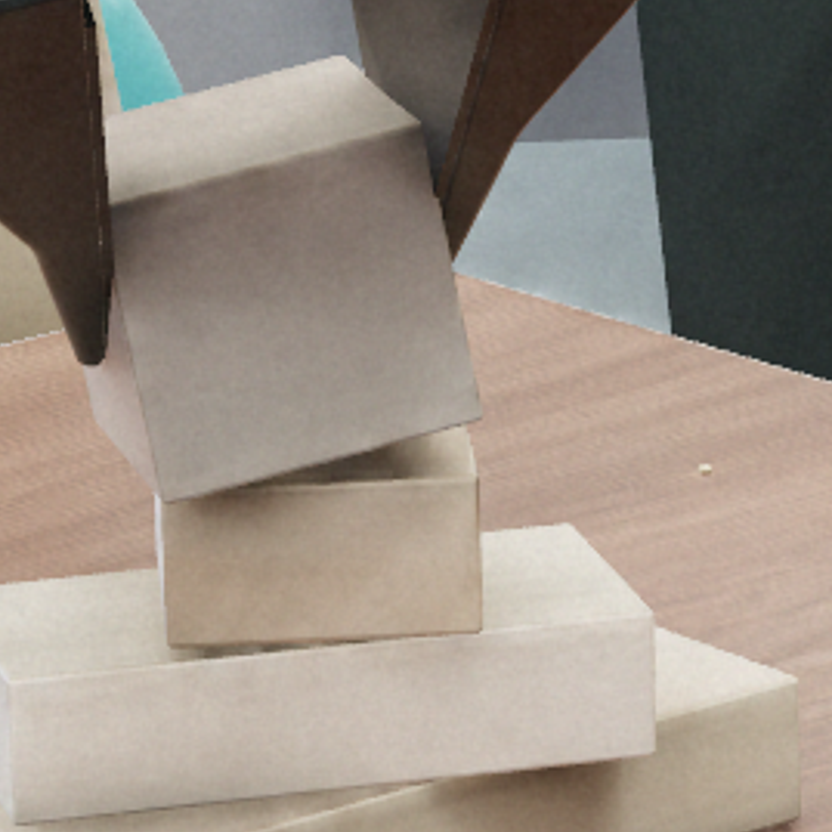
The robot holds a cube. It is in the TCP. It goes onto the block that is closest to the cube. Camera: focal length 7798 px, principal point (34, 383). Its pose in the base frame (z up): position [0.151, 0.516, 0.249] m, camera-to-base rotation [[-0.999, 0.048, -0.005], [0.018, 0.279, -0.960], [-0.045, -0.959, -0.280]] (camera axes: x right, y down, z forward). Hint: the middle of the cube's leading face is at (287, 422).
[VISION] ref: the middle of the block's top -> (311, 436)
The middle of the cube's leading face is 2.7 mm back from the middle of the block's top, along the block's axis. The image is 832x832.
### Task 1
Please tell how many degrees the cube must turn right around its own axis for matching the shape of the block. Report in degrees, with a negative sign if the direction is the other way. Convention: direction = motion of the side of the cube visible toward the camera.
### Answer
-11
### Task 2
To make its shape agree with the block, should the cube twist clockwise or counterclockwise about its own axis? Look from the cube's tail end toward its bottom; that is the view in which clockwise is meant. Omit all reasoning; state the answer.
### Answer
Clockwise
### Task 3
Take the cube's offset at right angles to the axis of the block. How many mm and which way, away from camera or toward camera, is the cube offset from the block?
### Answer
4 mm toward the camera.
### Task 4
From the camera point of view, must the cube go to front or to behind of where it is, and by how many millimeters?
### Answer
To behind, 4 mm
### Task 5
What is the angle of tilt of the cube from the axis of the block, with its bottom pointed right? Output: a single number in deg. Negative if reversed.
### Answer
9
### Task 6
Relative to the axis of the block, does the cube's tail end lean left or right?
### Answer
Left
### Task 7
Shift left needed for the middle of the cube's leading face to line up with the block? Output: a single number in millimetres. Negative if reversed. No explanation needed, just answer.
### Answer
-2
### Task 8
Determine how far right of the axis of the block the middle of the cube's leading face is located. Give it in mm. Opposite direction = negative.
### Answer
-2
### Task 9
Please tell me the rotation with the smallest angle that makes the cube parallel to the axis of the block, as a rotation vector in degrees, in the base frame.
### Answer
[1, -9, 0]
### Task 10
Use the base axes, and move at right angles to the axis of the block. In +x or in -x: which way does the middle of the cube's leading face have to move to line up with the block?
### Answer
-x
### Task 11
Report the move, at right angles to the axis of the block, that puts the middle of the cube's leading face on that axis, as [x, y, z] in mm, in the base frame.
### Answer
[-2.3, -4.3, 0.0]
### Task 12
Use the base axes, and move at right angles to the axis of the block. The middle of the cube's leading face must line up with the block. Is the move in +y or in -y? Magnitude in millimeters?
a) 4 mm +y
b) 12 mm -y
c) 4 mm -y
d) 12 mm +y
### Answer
c
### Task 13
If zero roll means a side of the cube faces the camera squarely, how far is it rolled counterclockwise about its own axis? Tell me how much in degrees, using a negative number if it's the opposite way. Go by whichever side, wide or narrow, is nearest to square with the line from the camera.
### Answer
11
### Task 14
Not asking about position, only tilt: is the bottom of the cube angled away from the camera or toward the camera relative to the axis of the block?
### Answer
Away
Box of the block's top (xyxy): [148, 384, 481, 491]
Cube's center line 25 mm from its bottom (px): (232, 162)
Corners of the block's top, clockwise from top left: (148, 399), (458, 384), (481, 475), (158, 491)
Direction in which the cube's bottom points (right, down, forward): [0.20, 0.93, 0.30]
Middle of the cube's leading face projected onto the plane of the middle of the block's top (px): (288, 451)
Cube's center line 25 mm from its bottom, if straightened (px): (277, 155)
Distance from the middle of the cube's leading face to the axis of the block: 5 mm
